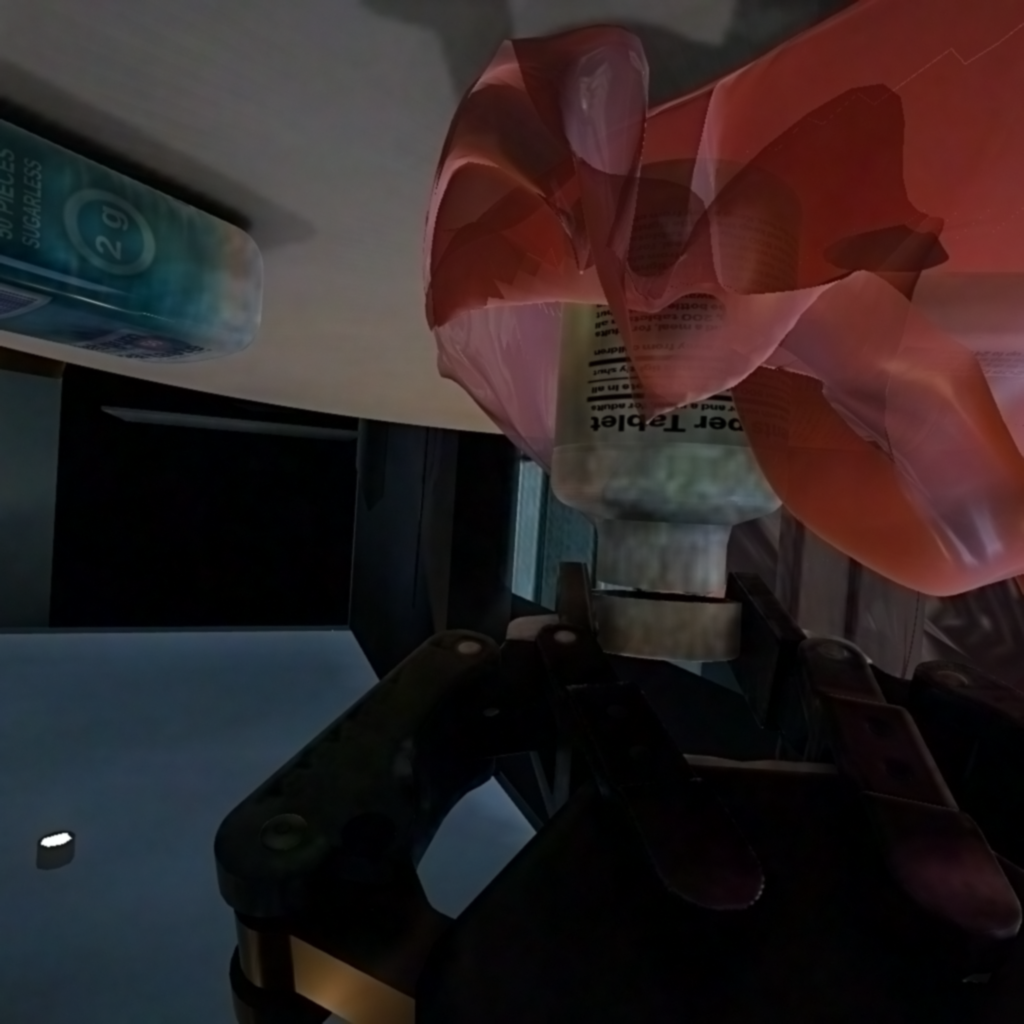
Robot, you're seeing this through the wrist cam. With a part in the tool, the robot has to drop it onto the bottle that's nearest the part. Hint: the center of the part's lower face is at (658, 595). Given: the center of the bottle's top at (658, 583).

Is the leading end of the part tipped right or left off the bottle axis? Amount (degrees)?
Left, 1°

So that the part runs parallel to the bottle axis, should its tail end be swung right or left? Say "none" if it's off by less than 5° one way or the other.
none

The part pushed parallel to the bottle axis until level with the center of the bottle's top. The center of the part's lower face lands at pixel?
(659, 582)

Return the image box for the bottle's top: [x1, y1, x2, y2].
[596, 575, 723, 592]

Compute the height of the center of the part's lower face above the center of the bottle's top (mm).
3 mm

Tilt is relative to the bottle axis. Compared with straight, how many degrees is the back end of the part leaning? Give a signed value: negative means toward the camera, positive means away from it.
-4°

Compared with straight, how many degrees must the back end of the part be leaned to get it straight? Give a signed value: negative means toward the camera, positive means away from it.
+4°

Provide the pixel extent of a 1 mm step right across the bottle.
4.2

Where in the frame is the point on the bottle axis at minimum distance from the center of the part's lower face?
(658, 596)

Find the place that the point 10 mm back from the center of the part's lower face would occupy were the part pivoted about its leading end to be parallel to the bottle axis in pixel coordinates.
(656, 635)

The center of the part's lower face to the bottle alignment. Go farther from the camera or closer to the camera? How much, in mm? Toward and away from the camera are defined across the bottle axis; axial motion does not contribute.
Unclear from this view: somewhere between 9 mm closer and 2 mm farther. I'd look again from closer, or from another side.

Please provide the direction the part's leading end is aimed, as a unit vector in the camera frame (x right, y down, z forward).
[0.06, -1.00, 0.06]

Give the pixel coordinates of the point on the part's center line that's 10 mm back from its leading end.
(656, 636)

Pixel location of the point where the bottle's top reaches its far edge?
(659, 576)
